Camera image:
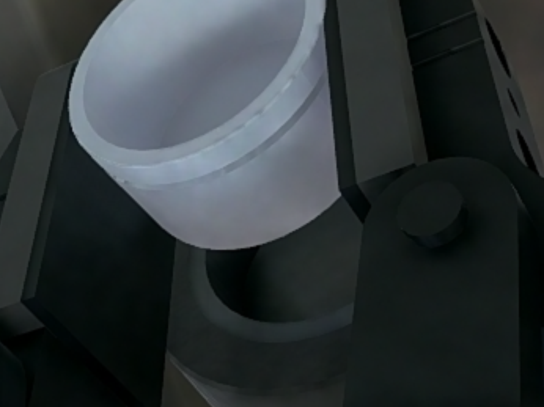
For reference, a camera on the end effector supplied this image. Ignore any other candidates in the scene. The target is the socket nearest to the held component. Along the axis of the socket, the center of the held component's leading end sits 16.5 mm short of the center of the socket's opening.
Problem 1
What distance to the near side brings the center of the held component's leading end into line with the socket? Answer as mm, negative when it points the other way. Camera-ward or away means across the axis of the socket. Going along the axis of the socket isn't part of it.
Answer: -3
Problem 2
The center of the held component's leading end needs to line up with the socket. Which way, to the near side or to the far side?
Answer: Far side
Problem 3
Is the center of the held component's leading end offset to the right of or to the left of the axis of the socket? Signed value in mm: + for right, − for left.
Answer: 0
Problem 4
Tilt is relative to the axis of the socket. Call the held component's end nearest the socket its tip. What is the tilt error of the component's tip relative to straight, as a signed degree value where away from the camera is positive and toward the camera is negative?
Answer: +7°
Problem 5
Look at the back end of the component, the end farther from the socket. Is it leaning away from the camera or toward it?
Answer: Toward it
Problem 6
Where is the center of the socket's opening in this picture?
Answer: (316, 214)
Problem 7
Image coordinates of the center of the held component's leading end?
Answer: (263, 137)
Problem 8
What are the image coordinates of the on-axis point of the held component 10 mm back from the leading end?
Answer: (221, 83)
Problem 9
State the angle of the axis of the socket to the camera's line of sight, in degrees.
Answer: 50
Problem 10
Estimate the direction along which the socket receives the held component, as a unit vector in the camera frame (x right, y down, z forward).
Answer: [0.50, 0.72, 0.49]
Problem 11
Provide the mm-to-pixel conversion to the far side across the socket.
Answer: 5.4
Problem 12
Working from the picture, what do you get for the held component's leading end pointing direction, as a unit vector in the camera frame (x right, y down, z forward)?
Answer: [0.50, 0.63, 0.59]
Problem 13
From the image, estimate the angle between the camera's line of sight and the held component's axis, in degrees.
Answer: 47
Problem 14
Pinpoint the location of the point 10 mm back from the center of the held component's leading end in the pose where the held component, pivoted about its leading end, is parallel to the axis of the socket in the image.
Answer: (220, 75)
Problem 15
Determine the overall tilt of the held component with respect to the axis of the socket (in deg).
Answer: 8
